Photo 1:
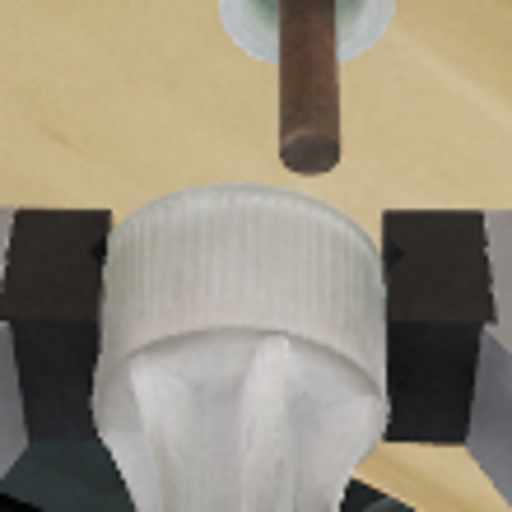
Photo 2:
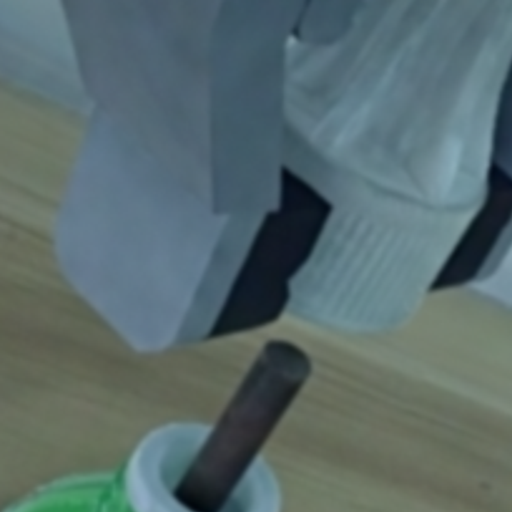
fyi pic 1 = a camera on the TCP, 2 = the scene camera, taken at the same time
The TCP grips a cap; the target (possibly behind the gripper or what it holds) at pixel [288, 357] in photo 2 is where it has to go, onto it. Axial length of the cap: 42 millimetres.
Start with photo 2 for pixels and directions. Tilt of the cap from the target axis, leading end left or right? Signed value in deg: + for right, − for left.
+0.6

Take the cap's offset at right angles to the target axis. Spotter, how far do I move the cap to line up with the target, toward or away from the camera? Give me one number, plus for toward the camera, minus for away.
-5.5 mm

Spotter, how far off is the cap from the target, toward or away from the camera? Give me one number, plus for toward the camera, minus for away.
+5.5 mm
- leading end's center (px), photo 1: (240, 275)
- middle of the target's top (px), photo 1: (310, 156)
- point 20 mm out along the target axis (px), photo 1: (314, 302)
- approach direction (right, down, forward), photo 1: [0.04, -0.75, 0.66]
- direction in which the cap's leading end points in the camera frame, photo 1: [0.04, -0.75, 0.67]
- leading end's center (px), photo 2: (305, 247)
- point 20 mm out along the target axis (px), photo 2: (364, 239)
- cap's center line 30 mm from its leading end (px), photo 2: (437, 22)
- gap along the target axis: 18.0 mm
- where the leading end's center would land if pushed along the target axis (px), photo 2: (238, 357)
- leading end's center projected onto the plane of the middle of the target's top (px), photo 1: (242, 145)

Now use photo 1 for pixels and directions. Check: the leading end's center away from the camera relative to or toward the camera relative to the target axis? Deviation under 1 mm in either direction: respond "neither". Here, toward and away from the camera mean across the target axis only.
toward

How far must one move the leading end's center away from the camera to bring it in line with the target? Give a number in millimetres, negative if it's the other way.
+1.9
